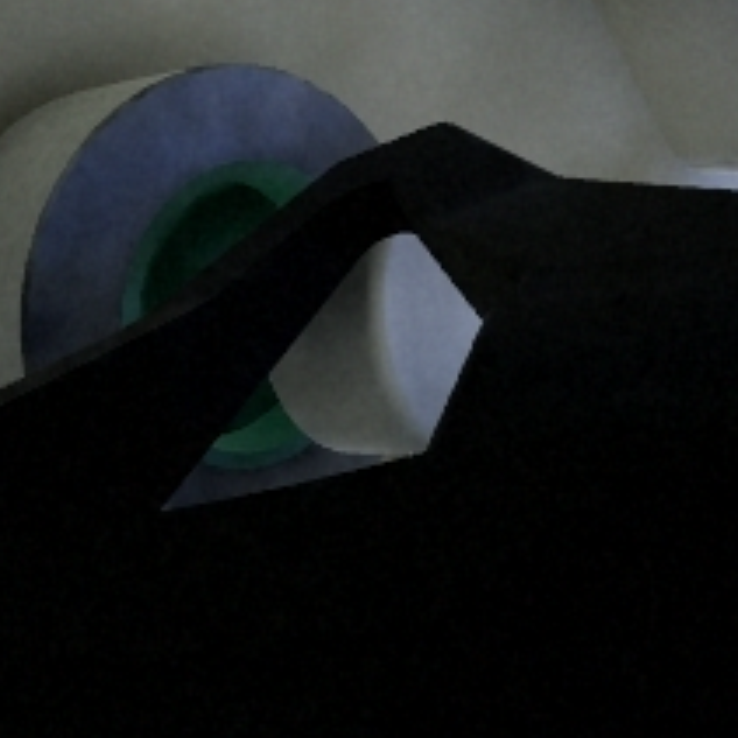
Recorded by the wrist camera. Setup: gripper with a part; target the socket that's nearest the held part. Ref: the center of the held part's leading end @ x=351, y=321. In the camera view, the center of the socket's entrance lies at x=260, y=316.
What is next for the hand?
Tilt the part's back end 9 degrees toward the bottom of the picture and 6 degrees nearer to the camera, pivoting on its leading end. Shift the part 0.0009 m toward the bottom of the picture and 0.0067 m nearer to the camera. Then guide it straight in.
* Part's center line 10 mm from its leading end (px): x=423, y=315
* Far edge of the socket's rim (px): x=359, y=330
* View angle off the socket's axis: 38 degrees
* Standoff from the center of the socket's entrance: 0.0083 m
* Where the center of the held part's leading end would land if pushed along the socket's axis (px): x=304, y=314
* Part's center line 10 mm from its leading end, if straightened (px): x=415, y=328
